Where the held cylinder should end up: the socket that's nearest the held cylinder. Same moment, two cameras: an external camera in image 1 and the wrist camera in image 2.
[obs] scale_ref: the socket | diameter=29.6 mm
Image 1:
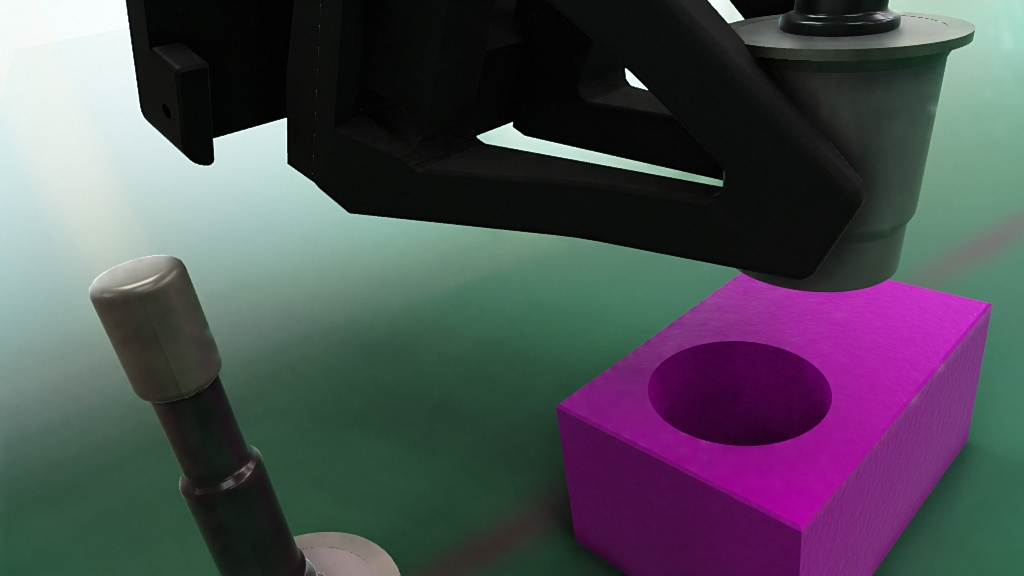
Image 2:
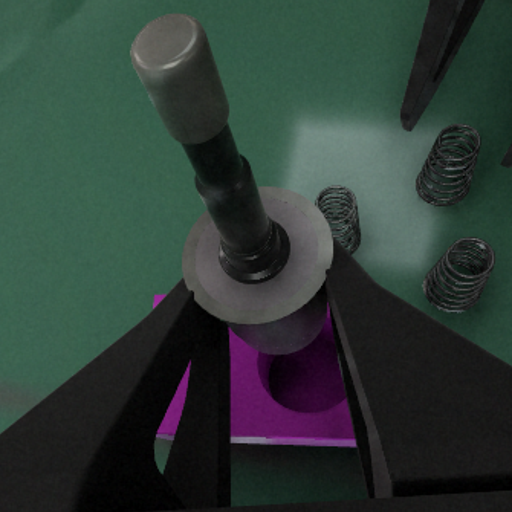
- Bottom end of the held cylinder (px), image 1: (807, 255)
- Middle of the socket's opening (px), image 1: (736, 387)
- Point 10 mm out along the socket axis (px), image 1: (736, 338)
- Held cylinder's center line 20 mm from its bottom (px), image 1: (824, 123)
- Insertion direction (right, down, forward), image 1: [0.14, 0.88, 0.45]
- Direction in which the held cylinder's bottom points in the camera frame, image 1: [0.07, 0.88, 0.46]
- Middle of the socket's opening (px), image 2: (307, 361)
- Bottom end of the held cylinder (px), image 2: (278, 309)
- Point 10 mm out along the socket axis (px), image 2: (305, 354)
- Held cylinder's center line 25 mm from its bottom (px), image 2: (261, 268)
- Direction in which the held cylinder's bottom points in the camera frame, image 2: [0.26, 0.36, 0.89]
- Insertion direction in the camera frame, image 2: [0.22, 0.31, 0.92]
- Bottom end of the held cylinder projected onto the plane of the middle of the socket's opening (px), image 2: (287, 334)
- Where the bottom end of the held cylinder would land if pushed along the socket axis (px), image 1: (801, 388)
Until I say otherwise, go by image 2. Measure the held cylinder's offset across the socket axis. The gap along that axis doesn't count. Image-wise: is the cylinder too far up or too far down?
Too far up
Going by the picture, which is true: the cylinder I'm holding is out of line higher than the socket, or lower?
higher
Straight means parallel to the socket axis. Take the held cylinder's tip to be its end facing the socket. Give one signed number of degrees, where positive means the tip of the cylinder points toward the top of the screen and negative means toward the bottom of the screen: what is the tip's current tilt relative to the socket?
-3.1
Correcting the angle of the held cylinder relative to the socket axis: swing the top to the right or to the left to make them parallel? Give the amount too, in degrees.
2.6° right
